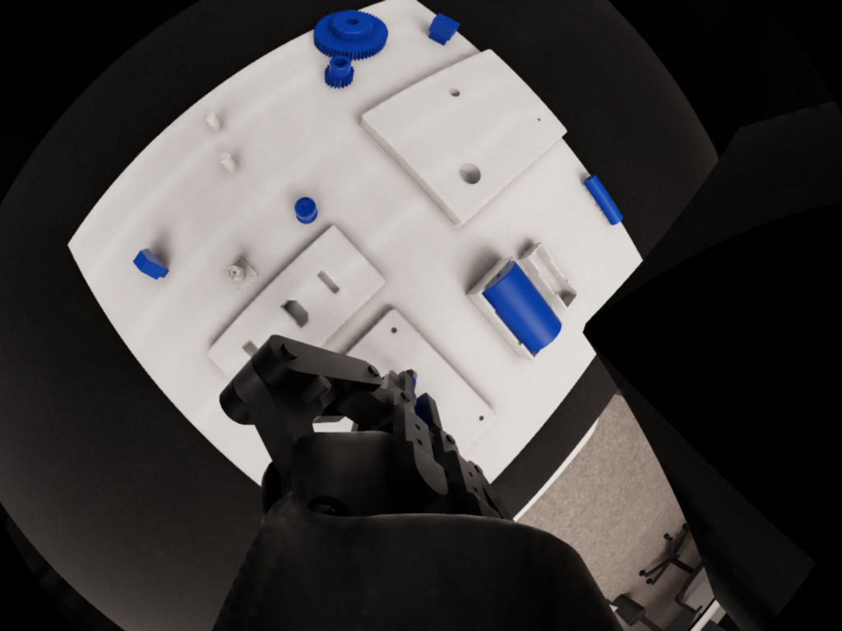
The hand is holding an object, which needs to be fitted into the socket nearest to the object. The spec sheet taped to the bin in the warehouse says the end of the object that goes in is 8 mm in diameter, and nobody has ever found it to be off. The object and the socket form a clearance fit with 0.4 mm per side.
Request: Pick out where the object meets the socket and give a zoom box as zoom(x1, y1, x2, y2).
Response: zoom(360, 300, 460, 400)
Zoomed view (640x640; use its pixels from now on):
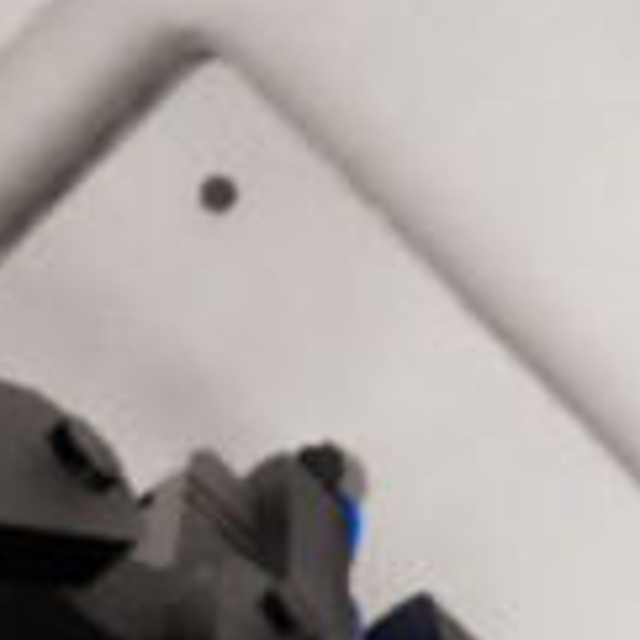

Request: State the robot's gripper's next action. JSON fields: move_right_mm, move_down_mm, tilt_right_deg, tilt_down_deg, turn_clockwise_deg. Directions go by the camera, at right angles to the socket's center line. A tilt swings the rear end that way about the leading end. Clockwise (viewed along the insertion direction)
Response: {"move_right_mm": 4.1, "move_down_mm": -0.3, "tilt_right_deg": 20, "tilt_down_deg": -14, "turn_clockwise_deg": 0}
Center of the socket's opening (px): [324, 485]
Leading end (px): [317, 520]
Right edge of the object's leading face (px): [361, 524]
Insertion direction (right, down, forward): [-0.27, -0.02, 0.96]
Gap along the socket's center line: 14 mm
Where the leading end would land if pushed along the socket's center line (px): [284, 490]
